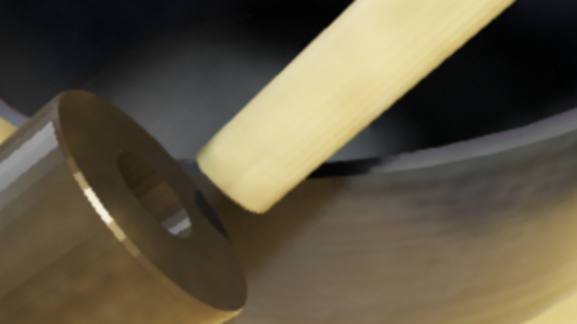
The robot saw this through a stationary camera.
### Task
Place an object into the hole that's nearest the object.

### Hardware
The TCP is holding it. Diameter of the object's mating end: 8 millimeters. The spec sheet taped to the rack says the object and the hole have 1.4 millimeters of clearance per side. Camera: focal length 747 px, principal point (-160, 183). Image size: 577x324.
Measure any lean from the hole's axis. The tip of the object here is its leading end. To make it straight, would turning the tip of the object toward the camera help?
Yes
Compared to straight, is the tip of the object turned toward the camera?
No
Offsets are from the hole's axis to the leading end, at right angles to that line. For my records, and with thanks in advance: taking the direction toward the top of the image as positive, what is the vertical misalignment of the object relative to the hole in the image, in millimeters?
-3 mm
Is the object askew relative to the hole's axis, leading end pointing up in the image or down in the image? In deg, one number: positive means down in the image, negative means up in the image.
9
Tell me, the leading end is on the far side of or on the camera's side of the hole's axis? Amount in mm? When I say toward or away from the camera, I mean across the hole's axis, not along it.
0 mm
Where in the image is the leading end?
(227, 184)
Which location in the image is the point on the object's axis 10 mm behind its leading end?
(313, 106)
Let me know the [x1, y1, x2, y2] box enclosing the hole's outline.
[116, 150, 191, 237]
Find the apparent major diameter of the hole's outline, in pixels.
110
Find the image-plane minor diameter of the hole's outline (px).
34
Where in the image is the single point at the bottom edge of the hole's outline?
(189, 236)
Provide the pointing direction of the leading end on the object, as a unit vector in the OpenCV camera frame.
[-0.47, 0.69, 0.55]
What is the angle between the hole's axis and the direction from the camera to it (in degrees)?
72
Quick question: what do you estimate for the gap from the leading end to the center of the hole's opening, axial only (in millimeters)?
6
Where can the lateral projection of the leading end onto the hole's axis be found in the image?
(204, 158)
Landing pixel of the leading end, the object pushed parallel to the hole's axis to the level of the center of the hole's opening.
(176, 217)
